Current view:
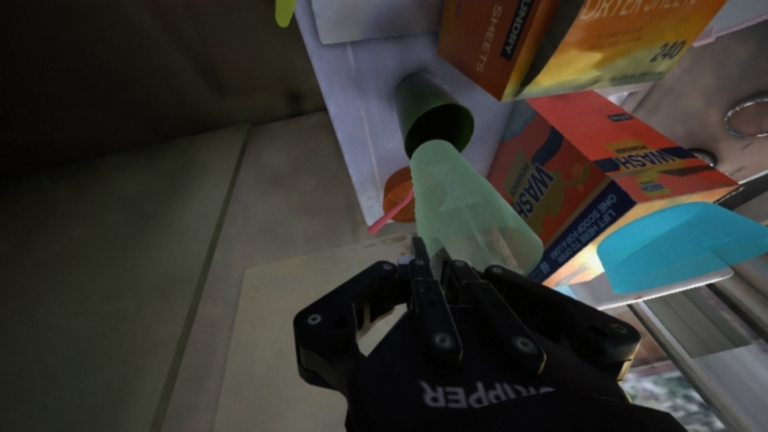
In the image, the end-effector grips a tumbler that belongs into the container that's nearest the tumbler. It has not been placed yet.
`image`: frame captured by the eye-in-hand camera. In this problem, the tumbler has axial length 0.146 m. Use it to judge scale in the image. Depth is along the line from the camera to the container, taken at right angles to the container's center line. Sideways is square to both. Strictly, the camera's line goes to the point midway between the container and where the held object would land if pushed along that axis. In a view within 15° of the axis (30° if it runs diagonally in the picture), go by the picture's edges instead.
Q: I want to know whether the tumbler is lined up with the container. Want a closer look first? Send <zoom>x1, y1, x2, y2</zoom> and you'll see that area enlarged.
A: <zoom>300, 50, 610, 360</zoom>
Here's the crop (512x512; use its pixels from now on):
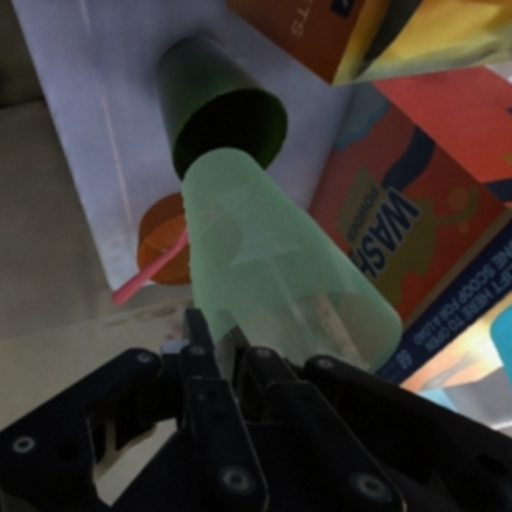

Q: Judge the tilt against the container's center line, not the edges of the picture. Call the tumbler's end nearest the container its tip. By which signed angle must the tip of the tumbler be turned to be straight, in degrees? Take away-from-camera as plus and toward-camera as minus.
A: -12°

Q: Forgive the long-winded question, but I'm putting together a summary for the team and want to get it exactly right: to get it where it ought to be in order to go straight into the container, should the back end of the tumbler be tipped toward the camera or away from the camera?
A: Away

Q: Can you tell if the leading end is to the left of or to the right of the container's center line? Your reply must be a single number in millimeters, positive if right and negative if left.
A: -16.9

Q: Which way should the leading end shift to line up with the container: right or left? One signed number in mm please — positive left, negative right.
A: -16.9

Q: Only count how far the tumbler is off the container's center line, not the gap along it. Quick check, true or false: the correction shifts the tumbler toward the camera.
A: True

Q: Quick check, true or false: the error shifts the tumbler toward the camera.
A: False

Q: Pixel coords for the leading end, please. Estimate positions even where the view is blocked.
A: [219, 183]

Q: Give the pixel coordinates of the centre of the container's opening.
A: [229, 146]

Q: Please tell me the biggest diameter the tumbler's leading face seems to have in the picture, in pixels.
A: 79 px

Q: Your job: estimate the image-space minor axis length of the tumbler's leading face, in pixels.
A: 64 px

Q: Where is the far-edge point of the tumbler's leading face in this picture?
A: [234, 210]

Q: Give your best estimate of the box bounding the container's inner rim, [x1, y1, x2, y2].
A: [174, 88, 286, 191]

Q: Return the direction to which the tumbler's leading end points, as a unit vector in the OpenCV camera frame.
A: [-0.07, -0.67, 0.74]

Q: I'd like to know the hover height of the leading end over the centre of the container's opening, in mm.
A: 7.7 mm

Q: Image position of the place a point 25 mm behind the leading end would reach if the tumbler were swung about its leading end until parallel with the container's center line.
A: [231, 207]

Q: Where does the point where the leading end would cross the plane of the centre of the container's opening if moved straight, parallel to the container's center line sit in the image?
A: [216, 176]
